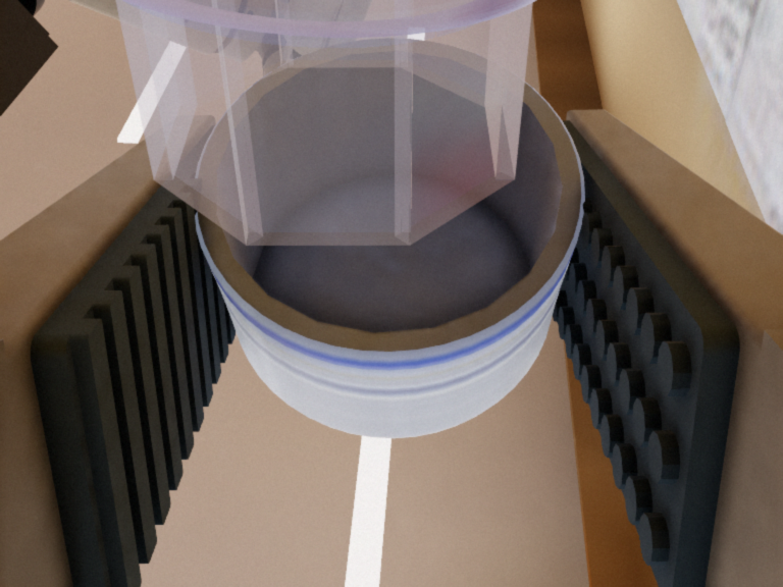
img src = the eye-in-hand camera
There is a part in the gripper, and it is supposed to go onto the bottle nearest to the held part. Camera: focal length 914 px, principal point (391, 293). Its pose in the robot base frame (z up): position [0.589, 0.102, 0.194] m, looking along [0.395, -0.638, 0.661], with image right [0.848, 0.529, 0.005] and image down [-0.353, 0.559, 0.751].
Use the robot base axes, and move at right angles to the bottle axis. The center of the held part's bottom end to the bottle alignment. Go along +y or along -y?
+y
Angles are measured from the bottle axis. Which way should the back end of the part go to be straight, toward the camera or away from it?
Toward the camera, by 19°.
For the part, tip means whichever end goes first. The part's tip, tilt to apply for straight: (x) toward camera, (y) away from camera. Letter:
y
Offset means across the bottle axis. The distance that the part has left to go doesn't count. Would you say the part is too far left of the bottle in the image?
No
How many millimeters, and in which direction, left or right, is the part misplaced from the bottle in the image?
4 mm, right
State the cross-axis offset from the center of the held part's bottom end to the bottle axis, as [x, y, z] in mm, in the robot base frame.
[-5.7, 2.1, 0.0]
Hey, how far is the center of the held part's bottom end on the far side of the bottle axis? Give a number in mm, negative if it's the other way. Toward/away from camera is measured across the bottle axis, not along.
5
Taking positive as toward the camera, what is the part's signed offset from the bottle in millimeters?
-5 mm
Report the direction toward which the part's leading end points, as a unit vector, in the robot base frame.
[-0.19, 0.27, -0.94]
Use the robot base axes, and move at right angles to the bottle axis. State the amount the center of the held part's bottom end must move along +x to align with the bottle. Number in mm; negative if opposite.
-6
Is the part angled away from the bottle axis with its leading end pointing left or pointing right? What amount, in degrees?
left, 2°
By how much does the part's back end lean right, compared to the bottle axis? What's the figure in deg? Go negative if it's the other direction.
2
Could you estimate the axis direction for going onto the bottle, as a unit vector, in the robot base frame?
[0.00, 0.00, -1.00]
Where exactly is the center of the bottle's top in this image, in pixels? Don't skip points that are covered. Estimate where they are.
(339, 139)
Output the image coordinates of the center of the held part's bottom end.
(388, 178)
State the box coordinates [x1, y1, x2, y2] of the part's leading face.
[192, 35, 584, 356]
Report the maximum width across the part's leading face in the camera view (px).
394 px
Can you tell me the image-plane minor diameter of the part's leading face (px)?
319 px
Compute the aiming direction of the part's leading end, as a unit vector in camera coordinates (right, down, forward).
[-0.02, -0.49, -0.87]
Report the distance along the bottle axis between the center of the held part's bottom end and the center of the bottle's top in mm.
7 mm
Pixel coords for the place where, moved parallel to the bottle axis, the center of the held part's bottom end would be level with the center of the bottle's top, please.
(387, 108)
